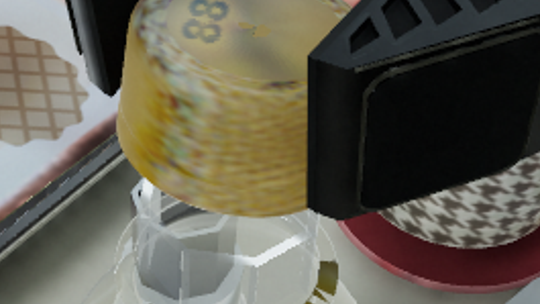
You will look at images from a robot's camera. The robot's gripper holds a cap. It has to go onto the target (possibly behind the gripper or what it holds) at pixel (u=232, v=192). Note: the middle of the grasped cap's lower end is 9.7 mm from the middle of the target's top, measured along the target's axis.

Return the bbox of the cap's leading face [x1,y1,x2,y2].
[117, 68, 356, 219]

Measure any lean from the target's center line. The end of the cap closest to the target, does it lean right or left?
It leans left.

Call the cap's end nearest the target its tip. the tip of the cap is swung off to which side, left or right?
left

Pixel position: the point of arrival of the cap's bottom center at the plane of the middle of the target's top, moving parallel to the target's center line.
(233, 190)

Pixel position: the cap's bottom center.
(238, 139)

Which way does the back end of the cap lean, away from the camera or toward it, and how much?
Away from the camera, 8 degrees.

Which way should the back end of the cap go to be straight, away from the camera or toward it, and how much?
Toward the camera, 8 degrees.

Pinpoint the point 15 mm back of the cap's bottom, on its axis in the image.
(255, 39)

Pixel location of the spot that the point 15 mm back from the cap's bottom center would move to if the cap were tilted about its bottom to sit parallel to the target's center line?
(245, 48)
